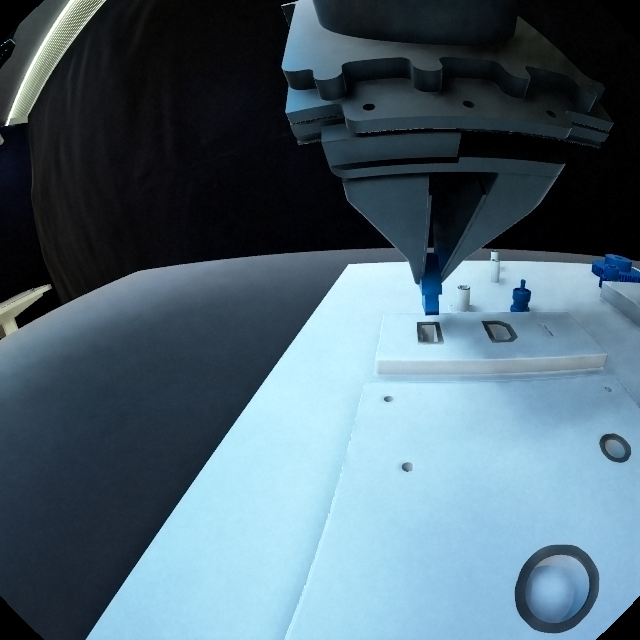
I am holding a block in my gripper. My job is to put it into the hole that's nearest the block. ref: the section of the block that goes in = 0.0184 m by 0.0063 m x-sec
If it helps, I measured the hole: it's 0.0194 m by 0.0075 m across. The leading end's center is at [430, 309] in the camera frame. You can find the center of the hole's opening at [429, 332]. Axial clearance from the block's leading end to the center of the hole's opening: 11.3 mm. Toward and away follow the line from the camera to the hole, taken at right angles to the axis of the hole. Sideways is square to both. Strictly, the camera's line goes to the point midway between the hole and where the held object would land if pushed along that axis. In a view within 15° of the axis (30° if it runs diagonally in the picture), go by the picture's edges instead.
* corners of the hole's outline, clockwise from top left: [421, 323], [435, 323], [438, 341], [422, 341]
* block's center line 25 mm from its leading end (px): [428, 257]
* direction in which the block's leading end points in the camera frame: [0.13, 0.94, 0.31]
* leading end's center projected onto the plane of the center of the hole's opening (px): [429, 330]
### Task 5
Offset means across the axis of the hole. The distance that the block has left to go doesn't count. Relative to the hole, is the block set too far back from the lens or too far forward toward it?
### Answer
Too far back from the lens, 2.1 mm.
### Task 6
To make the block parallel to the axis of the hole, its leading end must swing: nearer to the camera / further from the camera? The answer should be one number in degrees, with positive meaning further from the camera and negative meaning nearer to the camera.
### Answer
5
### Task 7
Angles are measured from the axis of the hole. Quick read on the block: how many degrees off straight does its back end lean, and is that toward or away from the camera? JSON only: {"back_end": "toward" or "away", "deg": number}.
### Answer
{"back_end": "away", "deg": 5}
